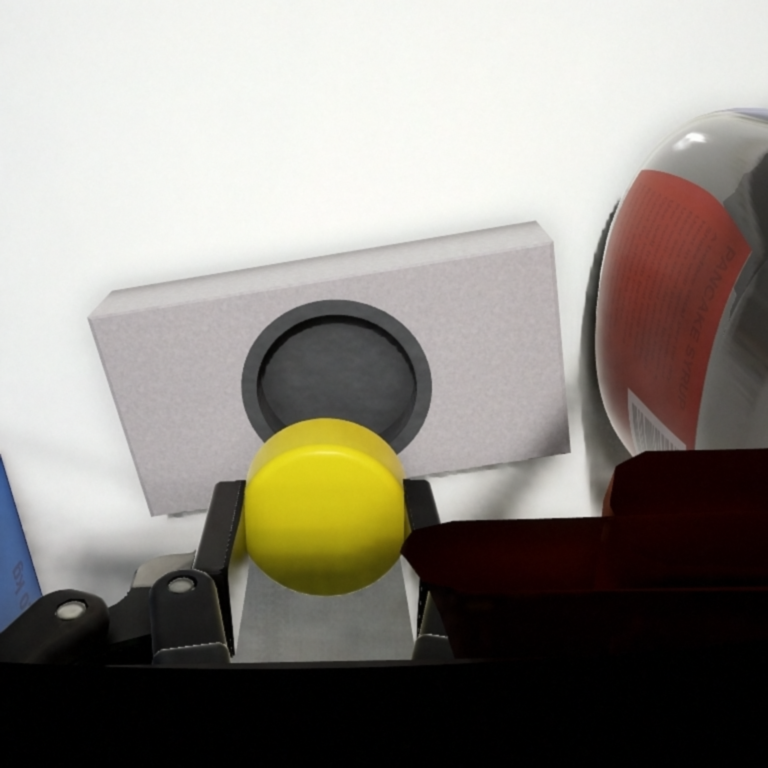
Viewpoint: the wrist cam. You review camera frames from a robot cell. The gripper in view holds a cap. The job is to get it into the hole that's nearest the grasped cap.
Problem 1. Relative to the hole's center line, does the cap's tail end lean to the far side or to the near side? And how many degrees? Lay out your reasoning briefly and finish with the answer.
Leading end at (326,492)
10 mm back along its center line: (324,512)
If it were straight, that would be at (325,514)
The difference has a component of 2.3 px to the near side
At about 3.64 px/mm, that's 2.3 / 3.64 = 0.6 mm
Its tail end leans asin(0.6 / 10) = 3° that way, so its leading end points to the far side
Final answer: 3° to the near side
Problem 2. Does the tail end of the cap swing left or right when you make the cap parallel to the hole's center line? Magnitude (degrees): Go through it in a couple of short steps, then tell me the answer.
Leading end at (326,492)
10 mm back along its center line: (324,512)
If it were straight, that would be at (325,514)
The difference has a component of 0.7 px left
At about 4.27 px/mm, that's 0.7 / 4.27 = 0.2 mm
Its tail end leans asin(0.2 / 10) = 1° that way, so its leading end points right
Final answer: 1° right
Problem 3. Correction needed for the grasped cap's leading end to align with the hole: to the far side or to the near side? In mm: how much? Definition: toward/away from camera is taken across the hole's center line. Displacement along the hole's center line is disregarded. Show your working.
Leading end at (326,492), hole at (336,390)
Gap along the axis ≈ 30.4 mm
Pushed straight in, it lands at (331,436)
Its miss has a component of 46.1 px to the far side
Scale that way ≈ 3.27 px/mm
Offset = 46.1 / 3.27 = 14.1 mm
Final answer: 14.1 mm to the near side
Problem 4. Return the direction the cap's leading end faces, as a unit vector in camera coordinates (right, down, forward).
[-0.01, -0.34, 0.94]
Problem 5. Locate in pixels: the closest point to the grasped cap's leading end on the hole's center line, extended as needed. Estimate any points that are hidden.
(333,442)
